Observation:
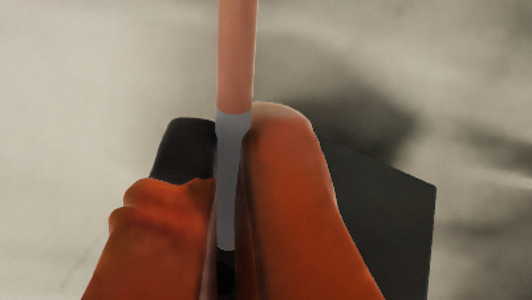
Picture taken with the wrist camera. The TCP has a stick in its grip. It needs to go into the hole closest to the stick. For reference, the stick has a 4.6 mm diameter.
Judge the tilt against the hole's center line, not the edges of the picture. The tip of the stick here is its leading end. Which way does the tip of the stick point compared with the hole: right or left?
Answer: Right
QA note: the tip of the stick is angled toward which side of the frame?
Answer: Right
